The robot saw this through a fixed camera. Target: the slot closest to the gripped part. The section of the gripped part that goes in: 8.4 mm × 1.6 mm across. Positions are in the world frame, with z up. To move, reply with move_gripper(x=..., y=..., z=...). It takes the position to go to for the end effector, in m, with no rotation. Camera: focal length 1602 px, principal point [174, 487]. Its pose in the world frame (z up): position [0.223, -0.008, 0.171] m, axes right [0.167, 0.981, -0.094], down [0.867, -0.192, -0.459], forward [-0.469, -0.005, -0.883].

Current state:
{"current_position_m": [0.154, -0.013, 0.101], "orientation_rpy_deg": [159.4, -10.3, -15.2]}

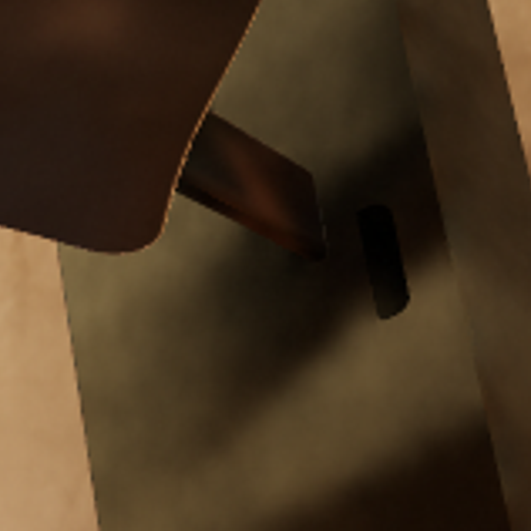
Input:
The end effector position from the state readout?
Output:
[0.154, -0.013, 0.101]

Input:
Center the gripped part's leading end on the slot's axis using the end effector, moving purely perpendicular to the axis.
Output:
move_gripper(x=0.156, y=-0.012, z=0.101)
